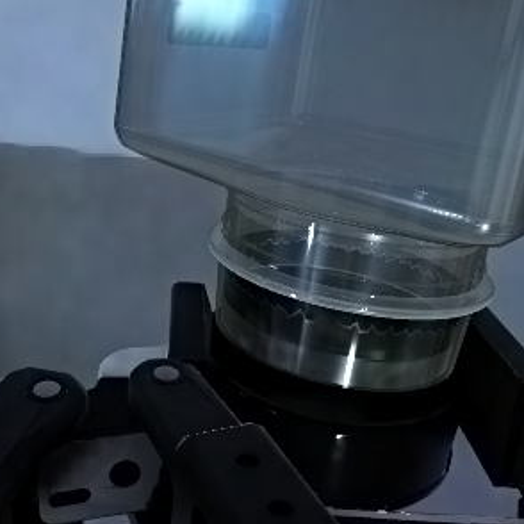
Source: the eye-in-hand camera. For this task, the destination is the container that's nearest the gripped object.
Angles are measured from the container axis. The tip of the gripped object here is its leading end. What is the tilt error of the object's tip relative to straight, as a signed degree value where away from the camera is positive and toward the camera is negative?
-4°

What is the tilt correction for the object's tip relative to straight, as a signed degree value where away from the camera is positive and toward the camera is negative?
+4°

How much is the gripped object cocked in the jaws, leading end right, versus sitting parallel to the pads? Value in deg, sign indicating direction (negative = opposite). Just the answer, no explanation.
2

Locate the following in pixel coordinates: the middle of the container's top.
[331, 331]

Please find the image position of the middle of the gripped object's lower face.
[329, 347]

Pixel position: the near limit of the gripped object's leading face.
[316, 420]

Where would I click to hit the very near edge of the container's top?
[321, 384]

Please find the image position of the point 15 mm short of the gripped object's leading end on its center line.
[319, 409]

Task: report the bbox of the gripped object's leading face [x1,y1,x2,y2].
[198, 290, 469, 427]

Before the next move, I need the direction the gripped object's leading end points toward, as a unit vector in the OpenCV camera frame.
[0.08, -0.95, -0.31]

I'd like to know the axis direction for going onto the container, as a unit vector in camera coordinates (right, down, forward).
[0.12, -0.96, -0.25]

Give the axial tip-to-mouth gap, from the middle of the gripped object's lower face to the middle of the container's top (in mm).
3.6 mm

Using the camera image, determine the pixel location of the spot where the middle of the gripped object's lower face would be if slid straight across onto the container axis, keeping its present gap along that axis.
[328, 347]

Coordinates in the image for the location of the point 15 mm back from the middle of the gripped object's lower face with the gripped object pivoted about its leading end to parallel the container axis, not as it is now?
[317, 412]

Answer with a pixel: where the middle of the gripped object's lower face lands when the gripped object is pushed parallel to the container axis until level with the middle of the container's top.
[332, 331]
